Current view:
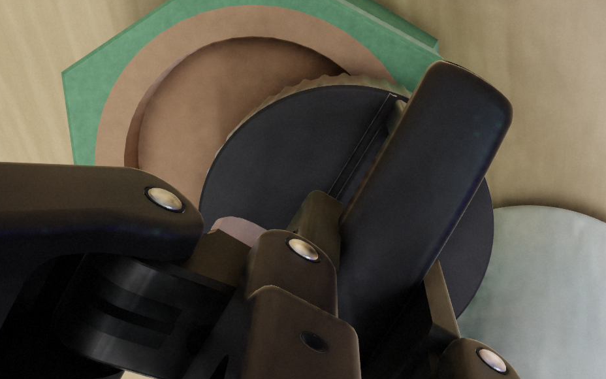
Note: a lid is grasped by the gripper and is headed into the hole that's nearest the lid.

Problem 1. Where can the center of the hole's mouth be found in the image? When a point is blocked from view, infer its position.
(258, 174)
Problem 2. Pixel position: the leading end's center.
(346, 206)
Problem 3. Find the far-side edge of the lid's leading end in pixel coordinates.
(309, 322)
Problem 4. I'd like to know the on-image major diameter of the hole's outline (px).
272
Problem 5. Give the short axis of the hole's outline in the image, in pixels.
259
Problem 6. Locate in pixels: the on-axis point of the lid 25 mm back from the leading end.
(344, 240)
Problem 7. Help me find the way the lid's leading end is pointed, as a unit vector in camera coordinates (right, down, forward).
[0.01, -0.28, 0.96]
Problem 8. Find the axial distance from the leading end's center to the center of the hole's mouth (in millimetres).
4.6
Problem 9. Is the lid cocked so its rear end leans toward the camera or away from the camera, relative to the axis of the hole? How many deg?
0°
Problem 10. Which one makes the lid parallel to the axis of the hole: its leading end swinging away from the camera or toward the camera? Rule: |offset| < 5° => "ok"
ok
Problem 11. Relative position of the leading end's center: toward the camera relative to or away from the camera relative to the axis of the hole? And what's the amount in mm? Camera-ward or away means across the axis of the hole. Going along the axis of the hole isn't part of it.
0.3 mm away
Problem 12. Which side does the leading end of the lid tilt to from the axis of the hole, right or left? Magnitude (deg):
1° left
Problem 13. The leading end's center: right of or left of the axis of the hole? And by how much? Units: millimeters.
24.1 mm right
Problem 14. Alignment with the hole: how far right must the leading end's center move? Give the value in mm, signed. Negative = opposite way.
-24.1
